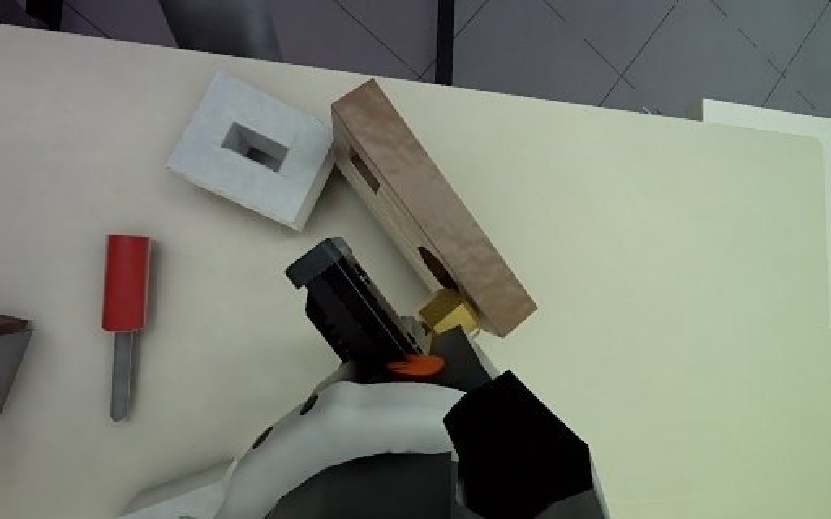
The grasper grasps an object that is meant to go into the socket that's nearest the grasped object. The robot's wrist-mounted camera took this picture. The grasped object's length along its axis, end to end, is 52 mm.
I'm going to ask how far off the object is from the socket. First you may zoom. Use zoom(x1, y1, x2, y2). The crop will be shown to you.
zoom(360, 200, 550, 390)
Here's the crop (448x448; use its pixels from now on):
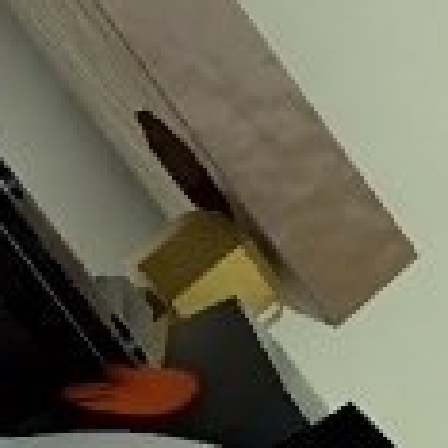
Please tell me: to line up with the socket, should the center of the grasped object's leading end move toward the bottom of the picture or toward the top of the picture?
up
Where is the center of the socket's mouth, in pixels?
[185, 171]
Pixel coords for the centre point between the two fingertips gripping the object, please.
[116, 343]
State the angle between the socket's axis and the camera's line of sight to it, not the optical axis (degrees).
78 degrees
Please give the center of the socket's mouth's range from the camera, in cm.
17.3 cm
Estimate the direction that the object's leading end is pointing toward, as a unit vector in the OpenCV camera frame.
[0.78, -0.60, 0.21]
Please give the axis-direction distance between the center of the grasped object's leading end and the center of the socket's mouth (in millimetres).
2.2 mm
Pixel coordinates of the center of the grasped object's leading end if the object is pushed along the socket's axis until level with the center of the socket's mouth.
[252, 246]
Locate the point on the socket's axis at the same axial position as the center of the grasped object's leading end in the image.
[177, 178]
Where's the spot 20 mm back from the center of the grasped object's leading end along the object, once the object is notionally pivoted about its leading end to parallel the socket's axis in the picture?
[166, 317]
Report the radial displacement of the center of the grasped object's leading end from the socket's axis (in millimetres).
20.8 mm
